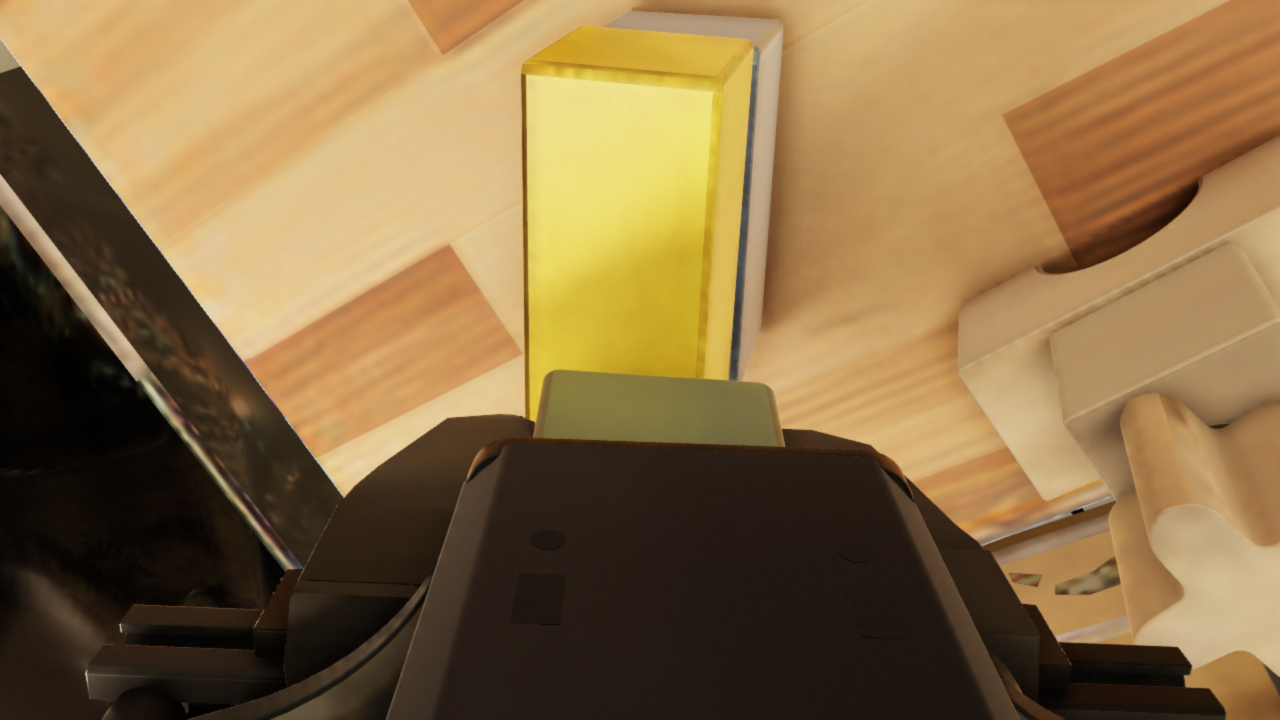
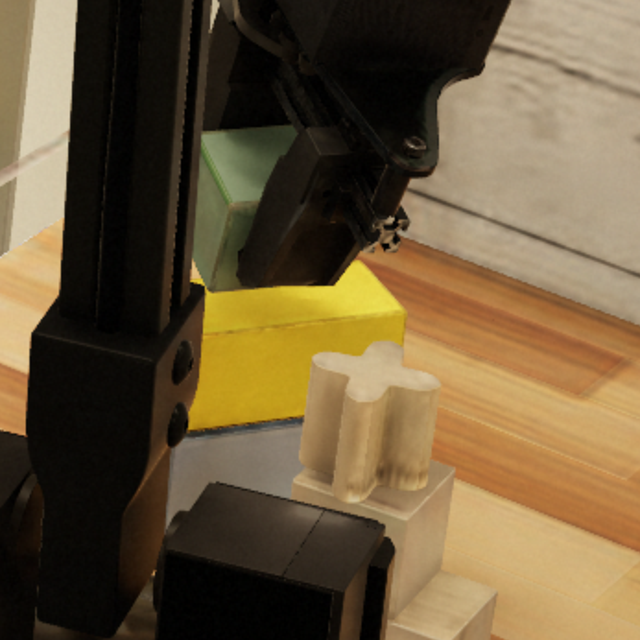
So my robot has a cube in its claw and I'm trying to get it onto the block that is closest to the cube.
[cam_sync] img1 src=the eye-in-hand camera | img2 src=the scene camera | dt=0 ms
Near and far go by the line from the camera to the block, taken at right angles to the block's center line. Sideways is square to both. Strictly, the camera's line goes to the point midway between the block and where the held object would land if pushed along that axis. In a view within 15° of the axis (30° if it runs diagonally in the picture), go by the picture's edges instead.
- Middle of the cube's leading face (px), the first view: (650, 467)
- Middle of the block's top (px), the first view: (612, 279)
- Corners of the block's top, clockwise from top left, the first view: (515, 61), (722, 79), (697, 470), (522, 441)
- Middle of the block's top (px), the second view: (278, 296)
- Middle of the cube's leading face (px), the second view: (243, 251)
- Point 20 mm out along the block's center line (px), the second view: (287, 226)
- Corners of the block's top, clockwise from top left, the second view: (146, 282), (361, 257), (410, 310), (191, 337)
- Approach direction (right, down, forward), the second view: [-0.09, 0.88, 0.46]
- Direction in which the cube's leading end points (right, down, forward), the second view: [-0.17, 0.74, 0.64]
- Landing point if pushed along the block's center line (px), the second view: (234, 326)
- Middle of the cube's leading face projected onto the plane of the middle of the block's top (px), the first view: (685, 395)

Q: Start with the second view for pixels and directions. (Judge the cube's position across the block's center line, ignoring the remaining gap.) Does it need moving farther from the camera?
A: Yes.

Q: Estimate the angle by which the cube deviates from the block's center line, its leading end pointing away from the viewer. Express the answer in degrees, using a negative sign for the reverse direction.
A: 13

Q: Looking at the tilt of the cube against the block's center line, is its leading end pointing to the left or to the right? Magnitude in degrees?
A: Left, 6°

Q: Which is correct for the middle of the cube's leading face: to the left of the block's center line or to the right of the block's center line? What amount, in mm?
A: Left, 9.9 mm

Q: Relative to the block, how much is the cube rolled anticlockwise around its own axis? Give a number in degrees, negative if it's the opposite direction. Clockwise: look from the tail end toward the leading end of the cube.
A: -2

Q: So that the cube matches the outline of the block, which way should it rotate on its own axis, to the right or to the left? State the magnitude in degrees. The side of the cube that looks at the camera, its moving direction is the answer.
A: Right, 2°

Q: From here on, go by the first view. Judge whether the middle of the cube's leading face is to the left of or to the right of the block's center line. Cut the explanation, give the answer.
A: Right

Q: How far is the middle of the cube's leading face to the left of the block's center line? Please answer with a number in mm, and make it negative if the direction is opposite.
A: -17.9
